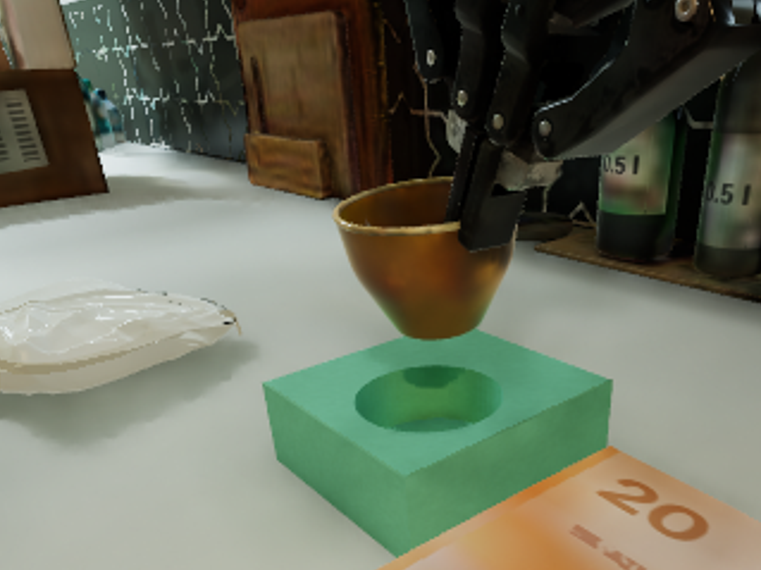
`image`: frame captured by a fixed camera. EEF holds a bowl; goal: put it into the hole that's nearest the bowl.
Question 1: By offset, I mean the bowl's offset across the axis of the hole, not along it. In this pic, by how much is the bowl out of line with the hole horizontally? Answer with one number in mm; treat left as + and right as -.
-6.4 mm

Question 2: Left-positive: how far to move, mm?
6.4 mm

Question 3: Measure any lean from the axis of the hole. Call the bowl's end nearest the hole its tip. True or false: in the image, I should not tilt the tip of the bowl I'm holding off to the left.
False

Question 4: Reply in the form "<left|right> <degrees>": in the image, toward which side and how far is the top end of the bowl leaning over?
left 4

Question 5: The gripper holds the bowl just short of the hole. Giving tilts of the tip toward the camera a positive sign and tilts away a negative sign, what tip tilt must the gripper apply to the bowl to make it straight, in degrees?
+3°

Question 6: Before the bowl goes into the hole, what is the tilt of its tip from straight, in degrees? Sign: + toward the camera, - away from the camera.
-3°

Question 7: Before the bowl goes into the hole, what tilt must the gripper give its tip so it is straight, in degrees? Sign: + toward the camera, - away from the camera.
+3°
